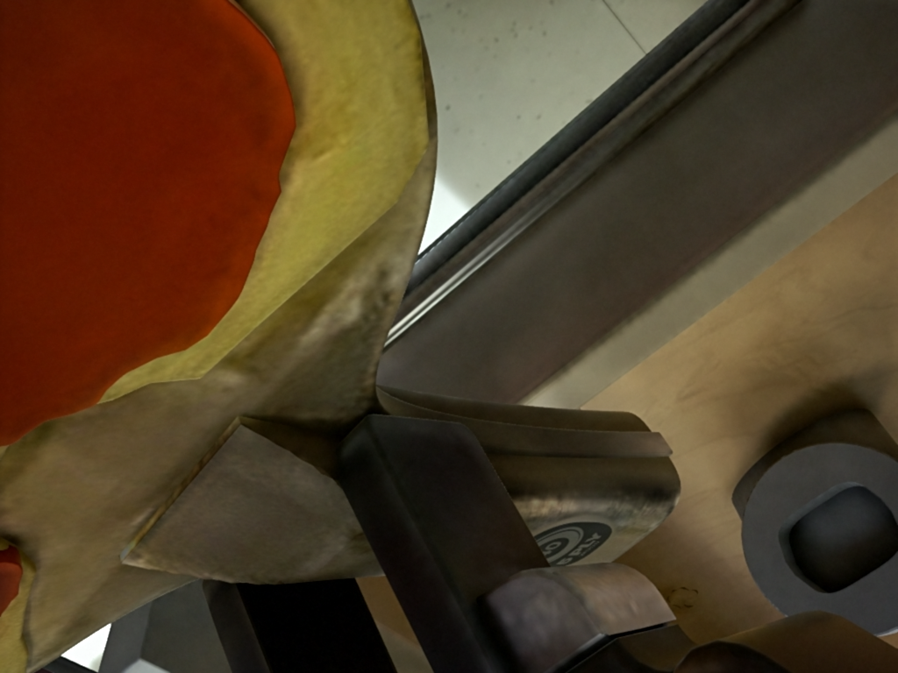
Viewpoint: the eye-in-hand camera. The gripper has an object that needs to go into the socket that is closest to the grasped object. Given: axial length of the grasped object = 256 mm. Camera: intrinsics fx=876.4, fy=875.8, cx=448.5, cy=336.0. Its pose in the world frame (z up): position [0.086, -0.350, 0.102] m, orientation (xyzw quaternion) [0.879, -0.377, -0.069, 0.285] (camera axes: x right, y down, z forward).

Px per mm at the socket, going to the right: 3.2
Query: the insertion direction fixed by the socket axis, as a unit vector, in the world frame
[0.00, -0.89, -0.46]
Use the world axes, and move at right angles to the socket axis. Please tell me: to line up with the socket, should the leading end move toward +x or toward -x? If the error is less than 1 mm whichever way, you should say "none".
+x
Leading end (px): (607, 492)
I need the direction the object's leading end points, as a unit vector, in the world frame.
[0.09, -0.88, -0.47]
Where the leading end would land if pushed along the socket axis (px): (801, 535)
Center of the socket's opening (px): (837, 537)
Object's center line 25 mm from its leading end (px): (539, 487)
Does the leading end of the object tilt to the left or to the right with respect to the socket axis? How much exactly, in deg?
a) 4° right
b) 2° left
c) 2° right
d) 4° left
a
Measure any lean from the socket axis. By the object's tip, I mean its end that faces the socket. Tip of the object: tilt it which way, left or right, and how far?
4° to the left
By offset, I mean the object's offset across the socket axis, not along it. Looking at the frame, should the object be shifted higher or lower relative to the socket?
Lower
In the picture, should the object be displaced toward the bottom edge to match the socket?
Yes
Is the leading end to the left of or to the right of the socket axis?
Left
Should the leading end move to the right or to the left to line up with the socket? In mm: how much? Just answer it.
11.4 mm right
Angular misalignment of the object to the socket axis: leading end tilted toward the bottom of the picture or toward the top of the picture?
Up
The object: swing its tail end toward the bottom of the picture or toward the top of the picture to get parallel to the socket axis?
Up
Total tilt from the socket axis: 5°
